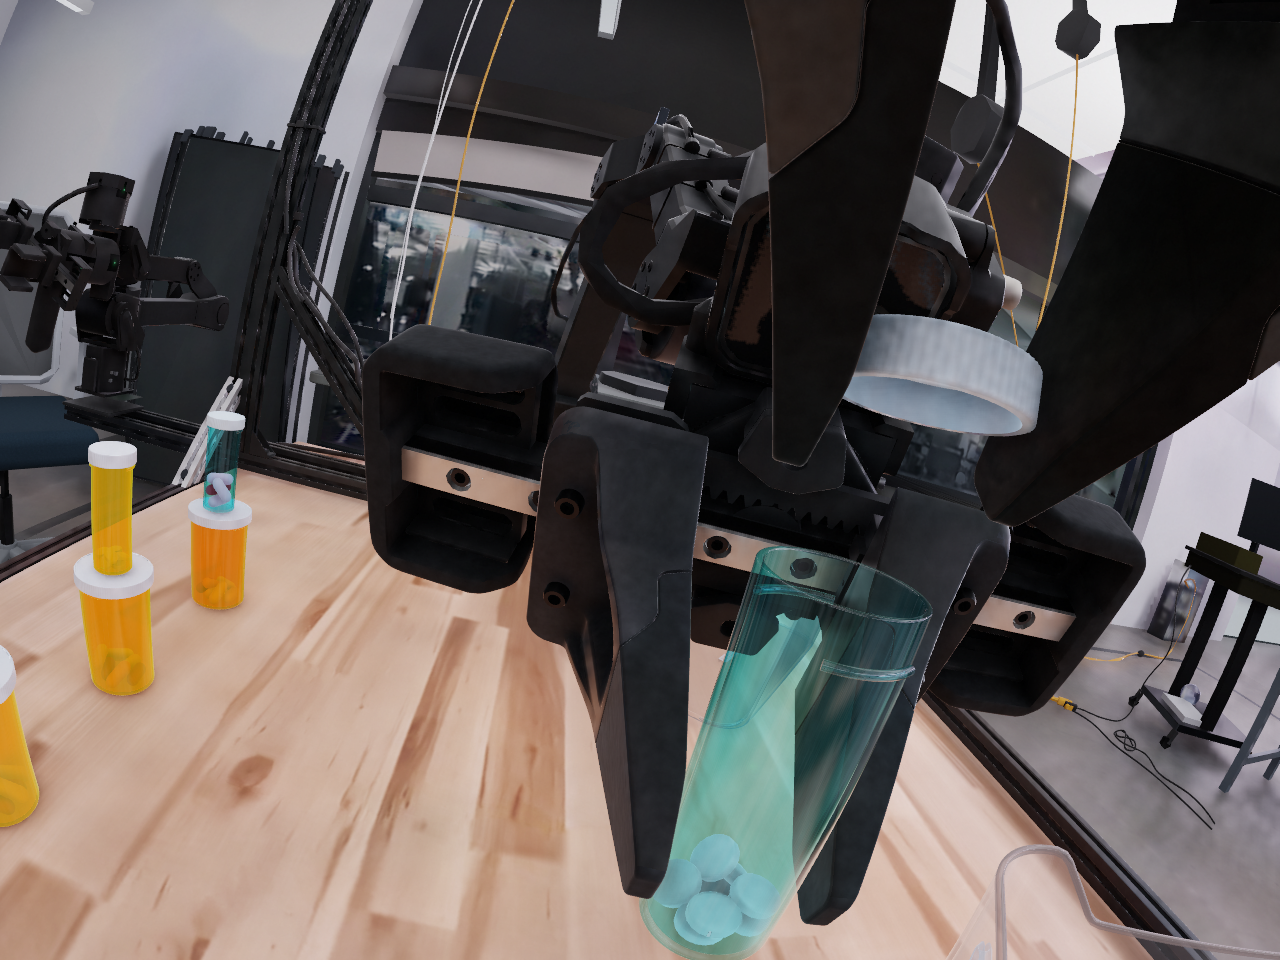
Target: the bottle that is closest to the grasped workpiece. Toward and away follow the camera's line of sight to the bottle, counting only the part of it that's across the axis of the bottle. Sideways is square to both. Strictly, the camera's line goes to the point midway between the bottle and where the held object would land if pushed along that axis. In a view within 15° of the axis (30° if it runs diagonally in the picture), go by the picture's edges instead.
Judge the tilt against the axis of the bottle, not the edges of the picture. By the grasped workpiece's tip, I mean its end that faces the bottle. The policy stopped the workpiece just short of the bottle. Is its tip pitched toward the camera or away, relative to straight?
Its tip is pitched toward the camera.

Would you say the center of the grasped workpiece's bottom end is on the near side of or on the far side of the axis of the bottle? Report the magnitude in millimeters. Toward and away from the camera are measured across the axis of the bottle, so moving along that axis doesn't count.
2 mm to the far side

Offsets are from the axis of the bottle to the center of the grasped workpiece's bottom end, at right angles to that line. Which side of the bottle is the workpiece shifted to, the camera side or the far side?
The far side, 2 mm.

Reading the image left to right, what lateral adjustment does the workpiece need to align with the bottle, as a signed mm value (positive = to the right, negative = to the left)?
-3 mm

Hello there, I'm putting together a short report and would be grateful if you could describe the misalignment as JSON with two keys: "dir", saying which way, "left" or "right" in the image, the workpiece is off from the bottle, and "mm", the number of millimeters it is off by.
{"dir": "right", "mm": 3}

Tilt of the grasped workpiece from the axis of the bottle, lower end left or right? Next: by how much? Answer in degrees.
4 degrees right
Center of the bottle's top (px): x=846, y=579
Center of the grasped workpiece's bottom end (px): x=928, y=407
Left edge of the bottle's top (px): x=758, y=548
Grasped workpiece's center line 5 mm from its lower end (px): x=935, y=367
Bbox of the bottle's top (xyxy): [756, 544, 933, 620]
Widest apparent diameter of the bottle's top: 187 px
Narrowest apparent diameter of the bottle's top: 47 px
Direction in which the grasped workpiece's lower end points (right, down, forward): [-0.24, 0.97, 0.01]
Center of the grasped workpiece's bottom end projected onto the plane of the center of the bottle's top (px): x=872, y=584
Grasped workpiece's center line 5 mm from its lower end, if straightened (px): x=939, y=366
